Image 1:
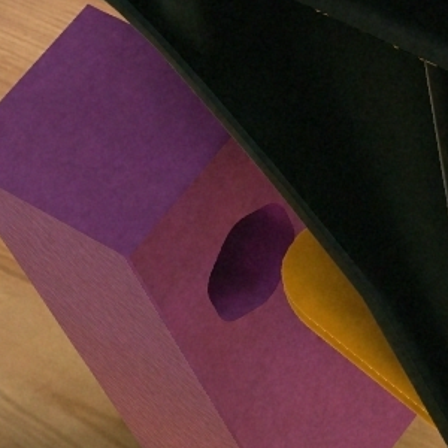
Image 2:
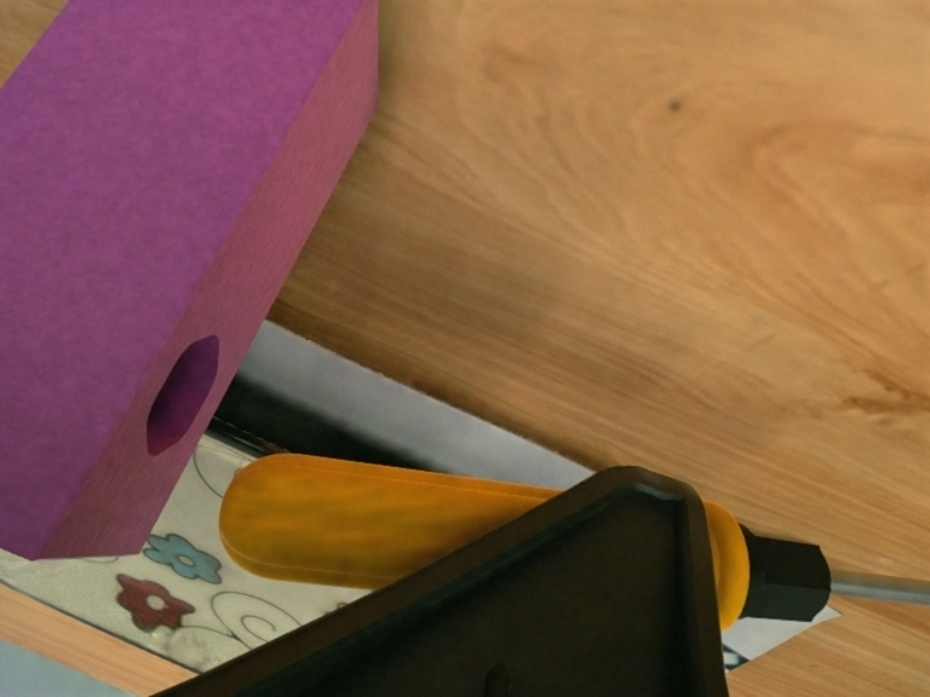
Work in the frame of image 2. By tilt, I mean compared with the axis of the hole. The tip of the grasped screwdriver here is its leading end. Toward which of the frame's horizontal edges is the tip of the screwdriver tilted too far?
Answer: Toward the bottom edge
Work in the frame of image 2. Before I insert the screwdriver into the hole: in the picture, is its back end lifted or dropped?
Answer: Lifted
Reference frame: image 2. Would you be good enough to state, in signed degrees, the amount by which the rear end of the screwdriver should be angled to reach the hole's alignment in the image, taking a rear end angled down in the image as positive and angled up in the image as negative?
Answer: +14.9°
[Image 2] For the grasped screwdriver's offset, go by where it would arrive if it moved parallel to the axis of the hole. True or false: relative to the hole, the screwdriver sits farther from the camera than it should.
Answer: False
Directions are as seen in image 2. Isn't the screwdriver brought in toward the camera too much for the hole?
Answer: Yes
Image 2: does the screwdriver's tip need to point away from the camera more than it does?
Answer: yes
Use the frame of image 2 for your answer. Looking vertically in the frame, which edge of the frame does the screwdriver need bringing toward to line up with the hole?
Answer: The top edge
